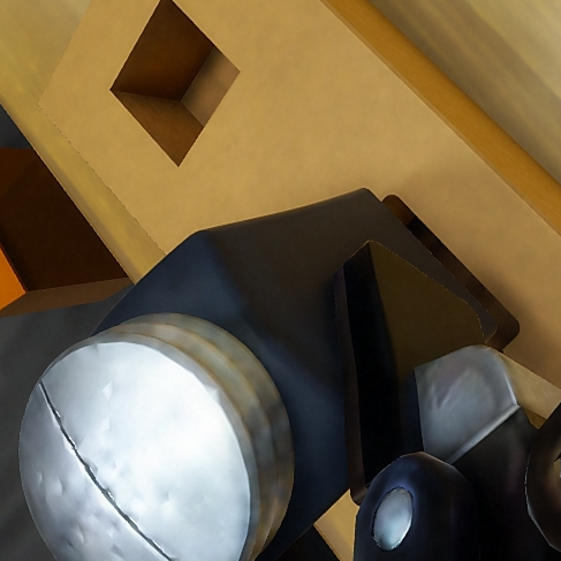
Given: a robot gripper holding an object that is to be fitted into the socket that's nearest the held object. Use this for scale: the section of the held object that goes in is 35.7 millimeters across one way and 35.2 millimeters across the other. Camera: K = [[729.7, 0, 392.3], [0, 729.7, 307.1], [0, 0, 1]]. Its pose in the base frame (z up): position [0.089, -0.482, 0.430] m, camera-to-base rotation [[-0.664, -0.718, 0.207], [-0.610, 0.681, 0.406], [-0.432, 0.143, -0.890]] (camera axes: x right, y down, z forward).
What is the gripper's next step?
Tilt the object's tail end 6.8° toward the top of the picture and 2.9° further from the camera, pivoting on its leading end. Move the object 2.6 mm toward the bottom of the picture and 0.8 mm nearer to the camera. Then push it straight in.
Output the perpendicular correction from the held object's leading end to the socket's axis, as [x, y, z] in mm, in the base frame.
[-2.7, 0.4, 0.0]
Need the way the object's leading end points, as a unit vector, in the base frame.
[0.13, -0.01, -0.99]
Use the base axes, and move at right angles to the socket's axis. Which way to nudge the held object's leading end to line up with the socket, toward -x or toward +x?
-x
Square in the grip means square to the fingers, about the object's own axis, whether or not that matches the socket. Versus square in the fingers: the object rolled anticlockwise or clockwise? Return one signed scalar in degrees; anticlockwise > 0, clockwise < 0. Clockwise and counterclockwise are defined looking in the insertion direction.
3.8
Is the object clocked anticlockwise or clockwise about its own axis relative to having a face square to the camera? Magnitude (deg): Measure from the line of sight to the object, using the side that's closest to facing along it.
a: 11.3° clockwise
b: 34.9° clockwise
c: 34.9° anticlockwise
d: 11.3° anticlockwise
d
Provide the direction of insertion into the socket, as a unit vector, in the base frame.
[0.00, 0.00, -1.00]
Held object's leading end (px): [370, 318]
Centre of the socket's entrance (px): [394, 323]
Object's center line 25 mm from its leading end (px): [309, 359]
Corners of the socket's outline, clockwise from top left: [390, 188], [525, 327], [398, 451], [283, 320]
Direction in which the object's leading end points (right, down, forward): [0.35, -0.24, 0.91]
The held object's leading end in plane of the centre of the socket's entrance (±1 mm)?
No
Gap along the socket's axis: 6.9 mm
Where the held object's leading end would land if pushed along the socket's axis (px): [386, 312]
